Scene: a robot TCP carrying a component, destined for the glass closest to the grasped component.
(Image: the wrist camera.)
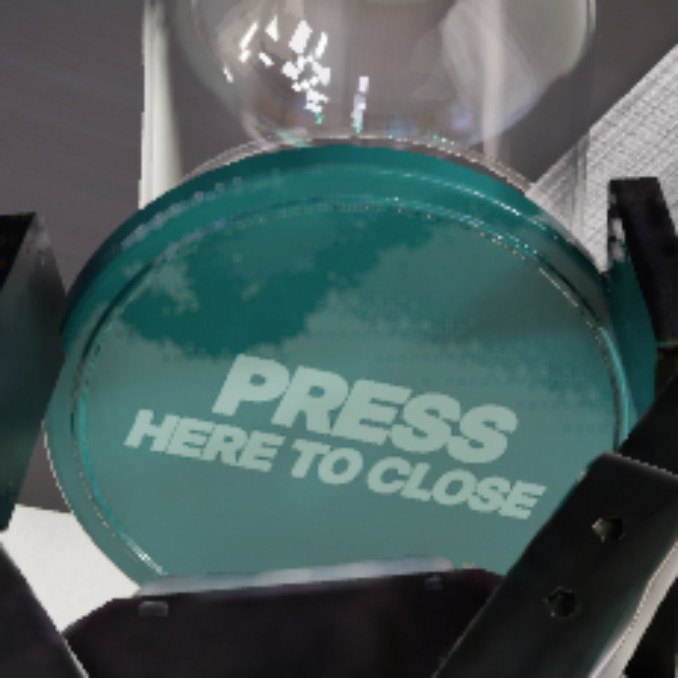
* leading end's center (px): (353,409)
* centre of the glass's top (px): (363,289)
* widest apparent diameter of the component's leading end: 595 px
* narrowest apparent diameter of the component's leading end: 479 px
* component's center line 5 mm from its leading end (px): (351,430)
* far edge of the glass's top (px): (355,415)
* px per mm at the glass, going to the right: 6.2
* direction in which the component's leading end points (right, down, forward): [-0.11, -0.45, 0.89]
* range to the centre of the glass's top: 20.7 cm
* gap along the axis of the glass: 23.9 mm
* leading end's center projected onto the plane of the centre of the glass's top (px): (360,287)
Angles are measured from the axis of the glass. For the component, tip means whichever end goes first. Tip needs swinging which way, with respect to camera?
Toward the camera.
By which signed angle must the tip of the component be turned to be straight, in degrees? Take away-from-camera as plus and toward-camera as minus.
-19°
